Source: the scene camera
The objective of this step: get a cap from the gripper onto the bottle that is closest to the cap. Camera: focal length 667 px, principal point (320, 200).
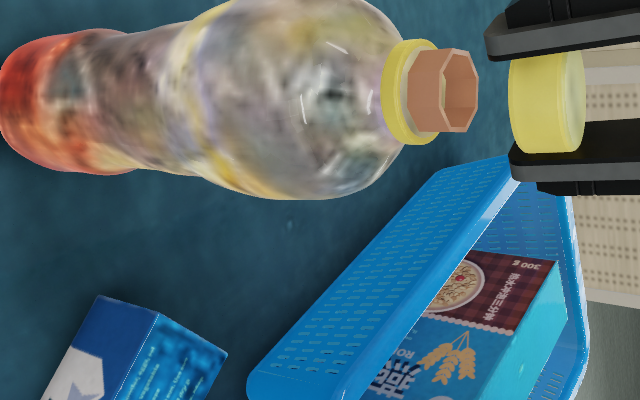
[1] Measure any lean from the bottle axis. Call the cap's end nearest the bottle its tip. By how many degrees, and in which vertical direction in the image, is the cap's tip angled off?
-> 3° down
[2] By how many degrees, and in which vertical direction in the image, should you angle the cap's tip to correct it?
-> 3° up
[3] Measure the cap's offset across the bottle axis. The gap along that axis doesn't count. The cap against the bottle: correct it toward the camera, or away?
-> toward the camera
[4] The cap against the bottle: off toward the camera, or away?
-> away
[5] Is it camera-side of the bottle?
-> No.
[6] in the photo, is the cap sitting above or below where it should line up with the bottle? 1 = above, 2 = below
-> 2
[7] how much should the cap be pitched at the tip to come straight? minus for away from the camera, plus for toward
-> -8°
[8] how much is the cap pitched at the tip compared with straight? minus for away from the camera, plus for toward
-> +8°
